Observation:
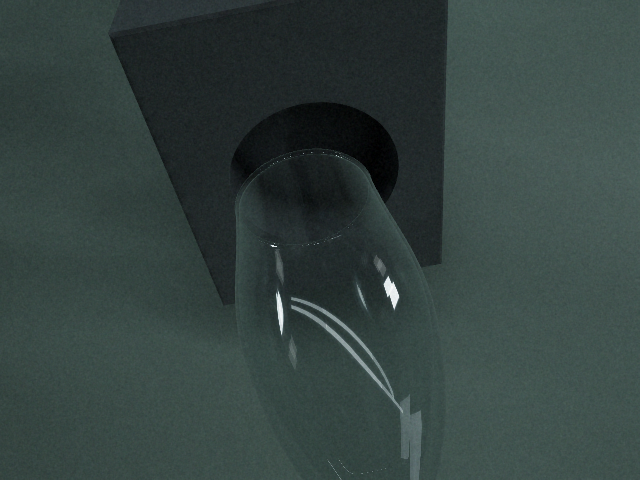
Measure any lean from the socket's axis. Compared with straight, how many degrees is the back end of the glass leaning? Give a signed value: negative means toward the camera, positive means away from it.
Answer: +8°
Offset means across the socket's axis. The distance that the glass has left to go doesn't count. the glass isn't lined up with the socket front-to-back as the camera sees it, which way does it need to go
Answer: forward, toward the camera
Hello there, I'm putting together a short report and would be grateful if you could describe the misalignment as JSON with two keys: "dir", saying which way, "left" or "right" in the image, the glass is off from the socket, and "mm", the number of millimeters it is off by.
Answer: {"dir": "left", "mm": 5.0}
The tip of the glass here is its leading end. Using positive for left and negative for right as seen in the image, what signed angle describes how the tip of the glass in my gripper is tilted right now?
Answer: 3°
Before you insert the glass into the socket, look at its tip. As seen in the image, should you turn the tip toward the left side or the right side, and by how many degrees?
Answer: The right side, 3 degrees
